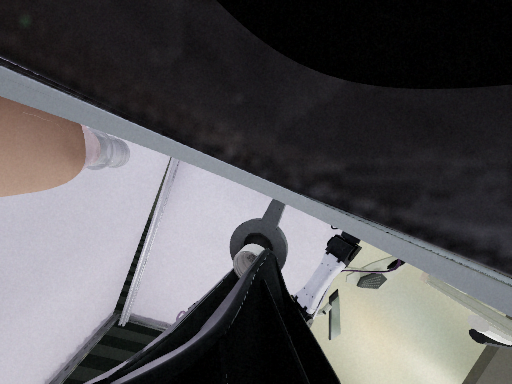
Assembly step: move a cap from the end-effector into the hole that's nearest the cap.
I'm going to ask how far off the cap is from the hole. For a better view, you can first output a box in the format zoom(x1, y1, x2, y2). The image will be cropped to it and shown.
zoom(230, 220, 330, 320)
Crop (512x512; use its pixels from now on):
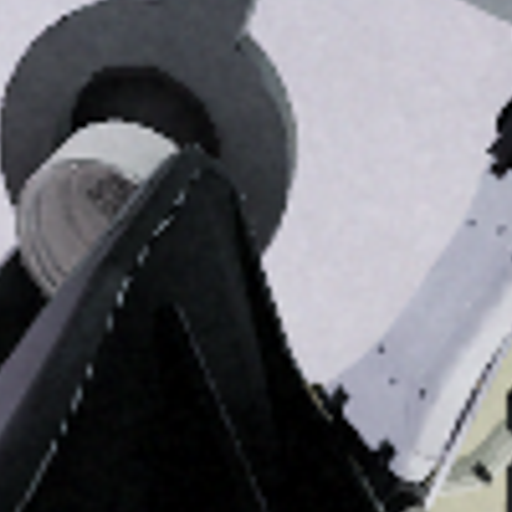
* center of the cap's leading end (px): (131, 197)
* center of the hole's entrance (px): (134, 152)
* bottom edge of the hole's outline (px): (134, 241)
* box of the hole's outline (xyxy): [53, 64, 220, 242]
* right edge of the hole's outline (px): (221, 162)
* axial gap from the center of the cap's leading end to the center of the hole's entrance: 9 mm
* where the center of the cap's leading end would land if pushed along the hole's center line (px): (145, 179)
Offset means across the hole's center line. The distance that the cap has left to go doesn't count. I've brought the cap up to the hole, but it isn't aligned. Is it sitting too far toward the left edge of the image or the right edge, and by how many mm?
The right edge, 2 mm
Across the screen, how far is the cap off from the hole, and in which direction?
2 mm to the right
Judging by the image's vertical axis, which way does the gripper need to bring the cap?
Up
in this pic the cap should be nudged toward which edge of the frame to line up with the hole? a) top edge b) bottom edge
a
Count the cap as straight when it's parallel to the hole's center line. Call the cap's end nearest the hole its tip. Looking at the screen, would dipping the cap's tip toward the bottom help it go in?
Yes
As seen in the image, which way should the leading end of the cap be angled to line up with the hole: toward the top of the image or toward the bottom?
bottom
